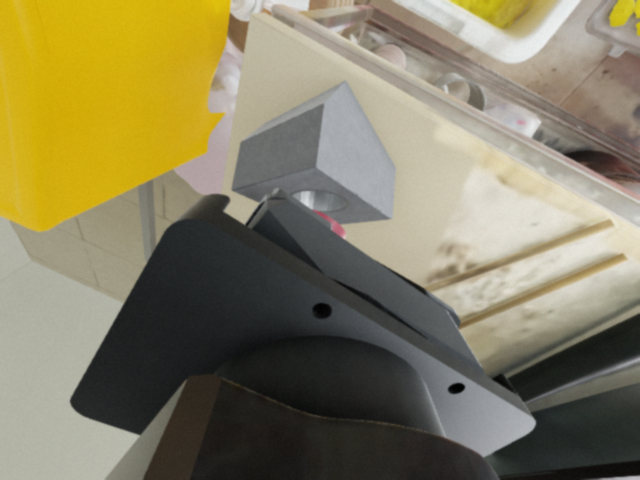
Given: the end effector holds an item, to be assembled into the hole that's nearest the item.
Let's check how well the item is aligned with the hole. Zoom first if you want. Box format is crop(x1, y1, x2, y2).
crop(260, 150, 380, 270)
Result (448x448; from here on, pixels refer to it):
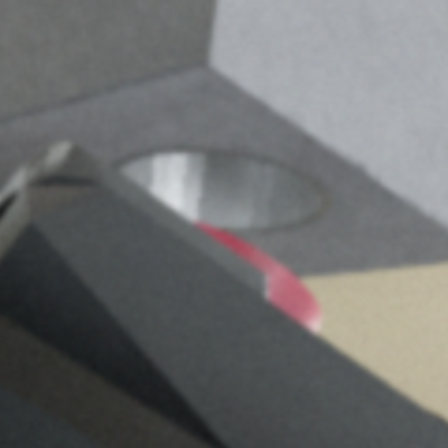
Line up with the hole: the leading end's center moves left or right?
left
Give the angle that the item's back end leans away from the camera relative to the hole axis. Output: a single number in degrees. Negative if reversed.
-4.0
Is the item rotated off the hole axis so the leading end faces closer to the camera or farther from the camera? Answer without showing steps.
farther
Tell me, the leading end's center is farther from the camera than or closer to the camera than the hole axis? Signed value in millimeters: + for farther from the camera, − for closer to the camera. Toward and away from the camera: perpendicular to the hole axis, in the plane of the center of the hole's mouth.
-11.6
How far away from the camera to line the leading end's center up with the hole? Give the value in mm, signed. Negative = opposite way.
11.6
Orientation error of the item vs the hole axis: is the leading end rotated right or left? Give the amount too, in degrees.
21.2° right
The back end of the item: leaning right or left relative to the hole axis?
left
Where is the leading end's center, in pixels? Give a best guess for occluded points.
[224, 274]
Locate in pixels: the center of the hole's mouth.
[216, 194]
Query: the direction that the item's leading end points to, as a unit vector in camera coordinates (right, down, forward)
[0.46, -0.84, 0.28]
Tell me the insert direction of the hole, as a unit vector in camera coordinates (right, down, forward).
[0.12, -0.97, 0.22]
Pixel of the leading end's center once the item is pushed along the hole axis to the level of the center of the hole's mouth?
[237, 171]
